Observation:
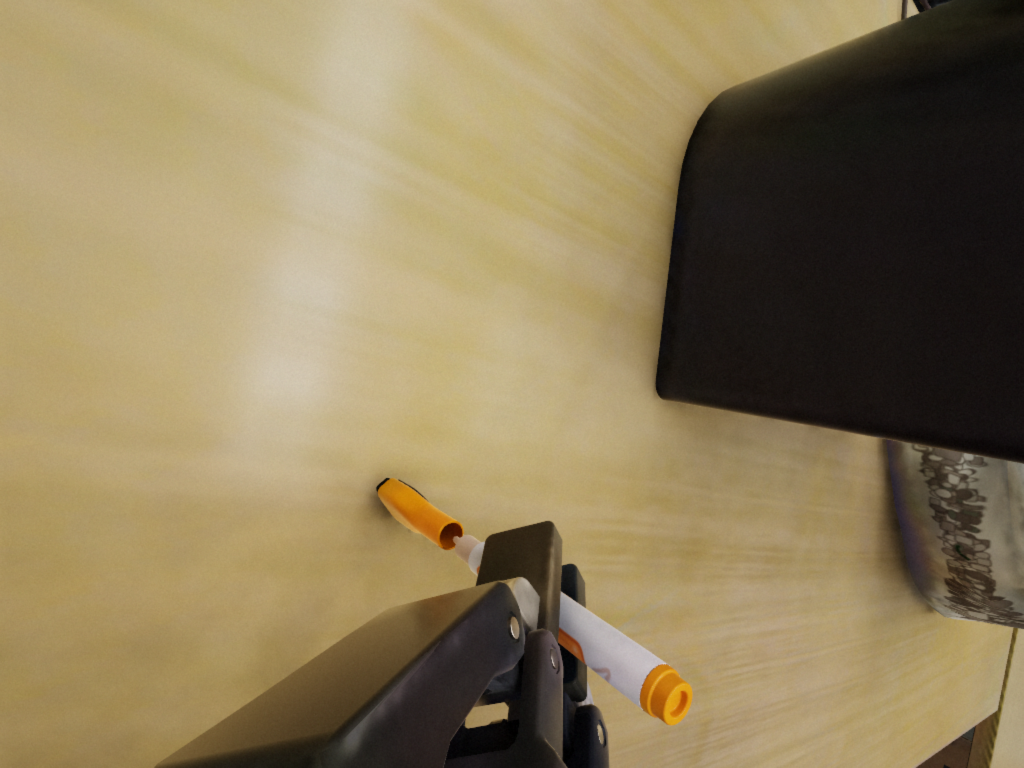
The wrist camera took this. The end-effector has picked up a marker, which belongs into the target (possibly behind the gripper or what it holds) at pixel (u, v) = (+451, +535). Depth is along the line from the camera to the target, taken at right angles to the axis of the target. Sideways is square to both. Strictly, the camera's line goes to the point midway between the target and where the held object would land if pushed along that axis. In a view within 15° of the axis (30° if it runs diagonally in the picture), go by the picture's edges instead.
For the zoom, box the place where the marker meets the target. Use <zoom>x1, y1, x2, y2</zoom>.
<zoom>420, 480, 520, 580</zoom>
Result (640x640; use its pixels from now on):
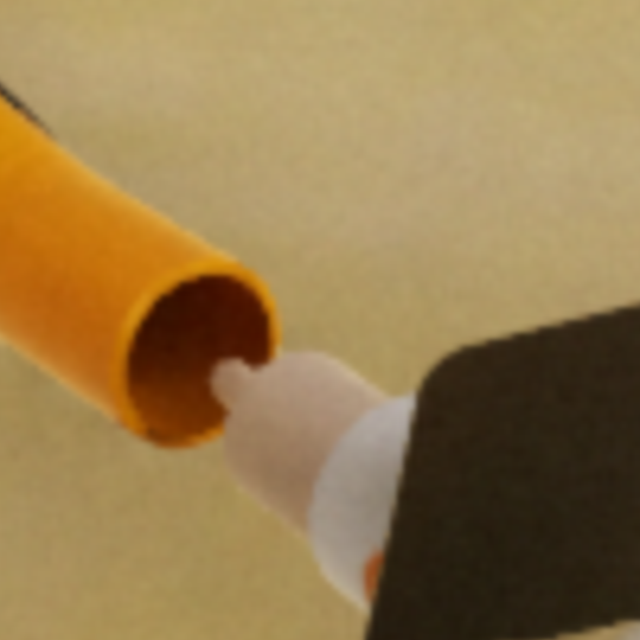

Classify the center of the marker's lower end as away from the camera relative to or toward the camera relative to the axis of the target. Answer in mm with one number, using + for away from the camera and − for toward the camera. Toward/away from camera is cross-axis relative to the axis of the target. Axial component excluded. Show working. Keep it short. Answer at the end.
Leading end at (221, 374), target at (198, 355)
Gap along the axis ≈ 2.2 mm
Pushed straight in, it lands at (200, 360)
Its miss has a component of 4.1 px away from the camera
Scale that way ≈ 15.08 px/mm
Offset = 4.1 / 15.08 = 0.3 mm
=> 0.3

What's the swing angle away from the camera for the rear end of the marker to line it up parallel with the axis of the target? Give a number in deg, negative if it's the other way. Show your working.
Leading end at (221, 374)
10 mm back along its center line: (315, 446)
If it were straight, that would be at (322, 441)
The difference has a component of 2.8 px toward the camera
At about 15.48 px/mm, that's 2.8 / 15.48 = 0.2 mm
Its rear end leans asin(0.2 / 10) = 1° that way, so its leading end points away from the camera
=> 1
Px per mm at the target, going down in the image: 19.6
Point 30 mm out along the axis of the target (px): (524, 570)
